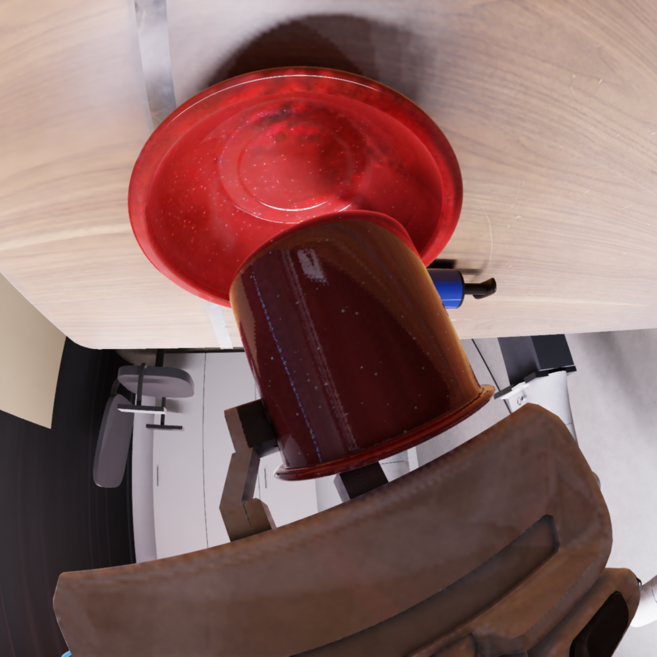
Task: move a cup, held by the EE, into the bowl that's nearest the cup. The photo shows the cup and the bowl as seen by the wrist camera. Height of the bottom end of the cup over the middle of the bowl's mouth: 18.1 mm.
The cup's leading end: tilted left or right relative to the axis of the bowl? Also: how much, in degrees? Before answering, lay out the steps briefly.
Leading end at [316, 261]
50 mm back along its center line: [358, 367]
If it were straight, that would be at [325, 369]
The difference has a component of 35.3 px right
At about 2.57 px/mm, that's 35.3 / 2.57 = 13.7 mm
Its rear end leans asin(13.7 / 50) = 16° that way, so its leading end points left
Answer: Left, 16°
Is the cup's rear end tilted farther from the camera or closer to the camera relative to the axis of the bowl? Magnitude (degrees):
Farther, 11°
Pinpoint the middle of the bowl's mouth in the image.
[297, 235]
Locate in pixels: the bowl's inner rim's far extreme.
[304, 309]
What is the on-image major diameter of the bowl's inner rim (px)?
303 px
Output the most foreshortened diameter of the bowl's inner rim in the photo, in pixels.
215 px
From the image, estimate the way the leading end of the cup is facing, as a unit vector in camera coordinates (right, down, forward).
[-0.35, -0.91, 0.23]
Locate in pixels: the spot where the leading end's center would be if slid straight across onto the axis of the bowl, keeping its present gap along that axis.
[298, 265]
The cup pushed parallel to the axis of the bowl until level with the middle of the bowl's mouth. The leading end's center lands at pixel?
[313, 231]
